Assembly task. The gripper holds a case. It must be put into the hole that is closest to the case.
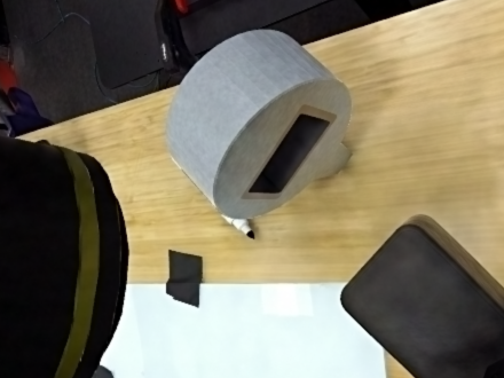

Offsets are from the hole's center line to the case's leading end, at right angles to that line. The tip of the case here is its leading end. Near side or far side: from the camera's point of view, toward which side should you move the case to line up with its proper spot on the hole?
Far side
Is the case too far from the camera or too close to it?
Too close to the camera, by 33.4 mm.
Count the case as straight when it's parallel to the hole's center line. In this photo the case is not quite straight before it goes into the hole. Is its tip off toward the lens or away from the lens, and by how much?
Toward the lens, 4°
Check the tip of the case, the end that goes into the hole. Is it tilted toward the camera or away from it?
Toward the camera
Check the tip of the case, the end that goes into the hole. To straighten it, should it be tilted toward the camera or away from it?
Away from it
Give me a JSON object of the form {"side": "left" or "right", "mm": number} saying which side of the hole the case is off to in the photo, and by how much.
{"side": "left", "mm": 2.5}
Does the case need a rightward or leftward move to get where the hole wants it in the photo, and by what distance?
Rightward, 2.5 mm
